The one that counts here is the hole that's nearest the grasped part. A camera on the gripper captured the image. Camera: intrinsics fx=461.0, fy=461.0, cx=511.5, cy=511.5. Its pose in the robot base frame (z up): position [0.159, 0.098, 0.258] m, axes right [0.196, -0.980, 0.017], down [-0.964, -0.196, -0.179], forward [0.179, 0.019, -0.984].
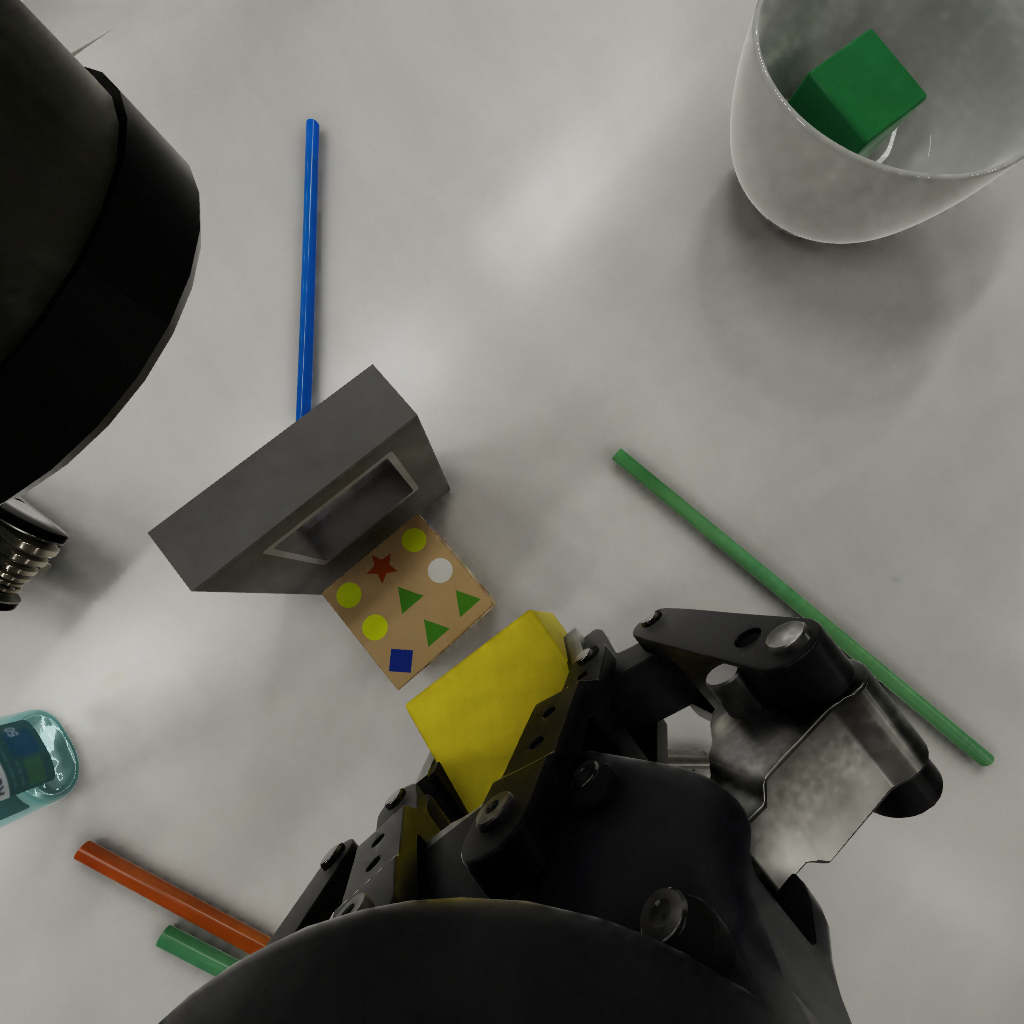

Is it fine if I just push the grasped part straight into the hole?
No. Tilt the grasped part's rear end 7° to the right and 10° further from the camera, pivoting on its leading end. Turn it 9° clockwise, as seen from its rear end. Move the grasped part 5.9 mm to the left and 17.6 mm further from the camera. Then guide it straight in.

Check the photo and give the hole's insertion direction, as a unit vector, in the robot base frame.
[0.61, 0.79, 0.00]

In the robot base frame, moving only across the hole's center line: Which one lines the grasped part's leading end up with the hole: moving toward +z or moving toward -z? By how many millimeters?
16.8 mm -z

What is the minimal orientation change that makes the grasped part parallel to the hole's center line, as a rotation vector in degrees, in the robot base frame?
[8, -6, 6]

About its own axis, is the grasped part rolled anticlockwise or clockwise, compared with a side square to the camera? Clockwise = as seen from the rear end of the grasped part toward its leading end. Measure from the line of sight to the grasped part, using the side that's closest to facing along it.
Anticlockwise

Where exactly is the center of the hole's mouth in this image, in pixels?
(353, 515)

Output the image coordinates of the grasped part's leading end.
(487, 651)

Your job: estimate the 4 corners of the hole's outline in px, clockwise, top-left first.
(272, 548), (387, 457), (413, 490), (327, 560)

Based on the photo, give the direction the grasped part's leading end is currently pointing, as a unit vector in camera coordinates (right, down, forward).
[-0.57, -0.76, 0.31]

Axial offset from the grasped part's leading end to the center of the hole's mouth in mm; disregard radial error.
76.0 mm

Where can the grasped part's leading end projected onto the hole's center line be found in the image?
(473, 660)

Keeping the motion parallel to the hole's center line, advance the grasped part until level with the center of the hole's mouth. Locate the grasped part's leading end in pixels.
(356, 493)
